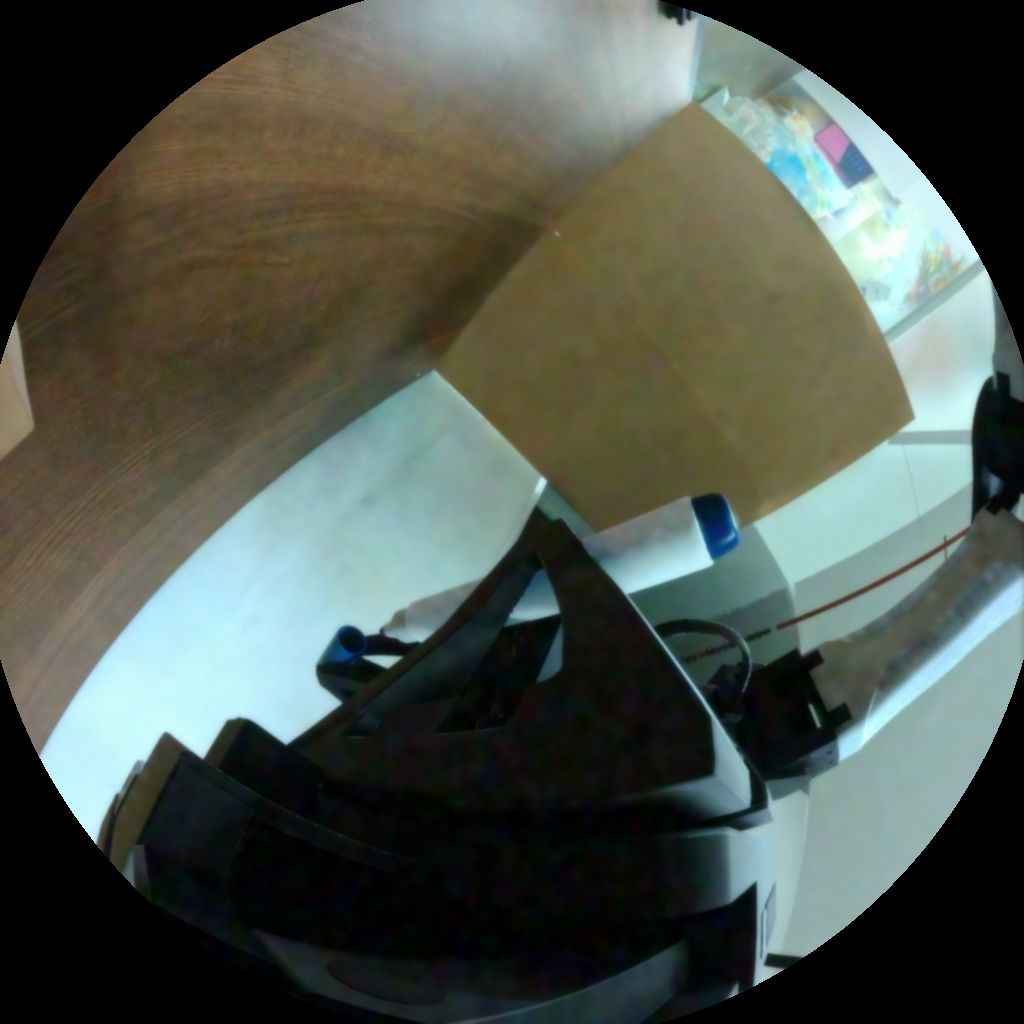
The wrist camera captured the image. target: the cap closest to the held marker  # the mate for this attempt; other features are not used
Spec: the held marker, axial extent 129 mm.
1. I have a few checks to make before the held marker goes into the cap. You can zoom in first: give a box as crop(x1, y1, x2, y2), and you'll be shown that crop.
crop(320, 580, 460, 720)
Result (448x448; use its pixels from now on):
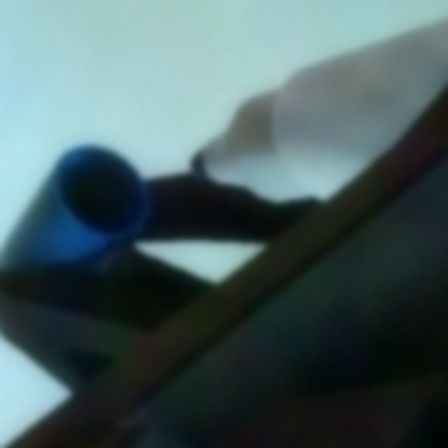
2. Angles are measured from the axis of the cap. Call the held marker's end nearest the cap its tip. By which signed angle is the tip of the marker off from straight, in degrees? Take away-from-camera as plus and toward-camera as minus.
+11°
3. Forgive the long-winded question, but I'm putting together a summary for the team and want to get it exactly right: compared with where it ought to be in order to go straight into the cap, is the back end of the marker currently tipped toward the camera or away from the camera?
Toward
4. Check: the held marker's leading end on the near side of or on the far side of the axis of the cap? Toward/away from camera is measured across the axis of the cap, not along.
near side
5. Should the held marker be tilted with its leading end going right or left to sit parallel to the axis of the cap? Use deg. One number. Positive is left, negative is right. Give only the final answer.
-17
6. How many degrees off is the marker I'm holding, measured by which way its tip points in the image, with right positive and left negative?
-17°
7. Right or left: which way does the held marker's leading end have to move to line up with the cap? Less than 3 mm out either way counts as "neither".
left
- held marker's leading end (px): x=194, y=166
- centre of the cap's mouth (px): x=102, y=191
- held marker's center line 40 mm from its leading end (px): x=402, y=112
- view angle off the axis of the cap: 35°
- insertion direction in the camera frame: [-0.63, 0.66, 0.40]
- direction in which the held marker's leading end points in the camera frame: [-0.78, 0.36, 0.51]
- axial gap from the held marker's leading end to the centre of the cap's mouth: 24 mm
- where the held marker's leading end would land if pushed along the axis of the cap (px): x=127, y=241
